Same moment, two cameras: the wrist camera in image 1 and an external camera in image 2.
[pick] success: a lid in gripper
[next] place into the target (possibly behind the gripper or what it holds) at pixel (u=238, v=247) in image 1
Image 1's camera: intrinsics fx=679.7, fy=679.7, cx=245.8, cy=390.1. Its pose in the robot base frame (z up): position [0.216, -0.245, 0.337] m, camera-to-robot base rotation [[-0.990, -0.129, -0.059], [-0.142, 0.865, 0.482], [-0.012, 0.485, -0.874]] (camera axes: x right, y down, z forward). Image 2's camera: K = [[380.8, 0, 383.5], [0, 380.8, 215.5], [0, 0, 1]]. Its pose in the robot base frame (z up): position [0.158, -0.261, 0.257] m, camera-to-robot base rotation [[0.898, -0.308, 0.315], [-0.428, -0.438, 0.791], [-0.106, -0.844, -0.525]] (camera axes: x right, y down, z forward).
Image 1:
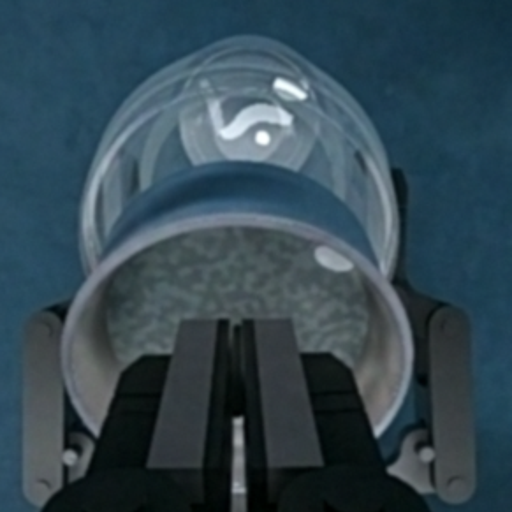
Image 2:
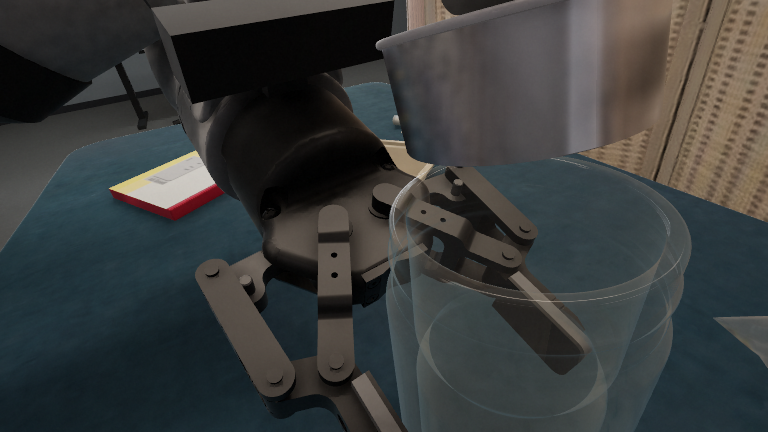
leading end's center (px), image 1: (237, 296)
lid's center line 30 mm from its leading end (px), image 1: (237, 415)
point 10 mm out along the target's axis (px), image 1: (237, 264)
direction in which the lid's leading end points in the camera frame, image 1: [-0.01, -0.65, 0.76]
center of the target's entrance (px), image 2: (524, 207)
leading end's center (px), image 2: (519, 126)
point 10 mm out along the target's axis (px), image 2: (528, 167)
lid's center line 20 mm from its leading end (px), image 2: (510, 20)
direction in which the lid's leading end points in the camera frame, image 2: [0.23, 0.90, 0.38]
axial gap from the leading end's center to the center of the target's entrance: 18.3 mm
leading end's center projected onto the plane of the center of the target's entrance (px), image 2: (513, 203)
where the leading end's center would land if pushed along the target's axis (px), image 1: (240, 262)
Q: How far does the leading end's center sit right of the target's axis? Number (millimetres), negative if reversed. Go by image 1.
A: 0.5
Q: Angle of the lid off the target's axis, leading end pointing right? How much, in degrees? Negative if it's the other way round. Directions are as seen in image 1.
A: -1.8
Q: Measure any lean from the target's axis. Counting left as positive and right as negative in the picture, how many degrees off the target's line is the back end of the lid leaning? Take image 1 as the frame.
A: -1.8°
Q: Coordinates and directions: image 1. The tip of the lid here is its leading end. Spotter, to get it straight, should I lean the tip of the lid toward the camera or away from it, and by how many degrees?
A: Away from the camera, 11.1°
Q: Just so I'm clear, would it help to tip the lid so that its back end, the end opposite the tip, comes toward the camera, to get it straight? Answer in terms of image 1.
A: Yes
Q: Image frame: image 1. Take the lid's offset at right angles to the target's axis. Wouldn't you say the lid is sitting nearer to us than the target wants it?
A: No
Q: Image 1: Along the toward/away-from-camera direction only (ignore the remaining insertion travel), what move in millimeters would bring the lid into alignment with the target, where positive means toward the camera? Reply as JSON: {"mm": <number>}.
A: {"mm": 2.8}
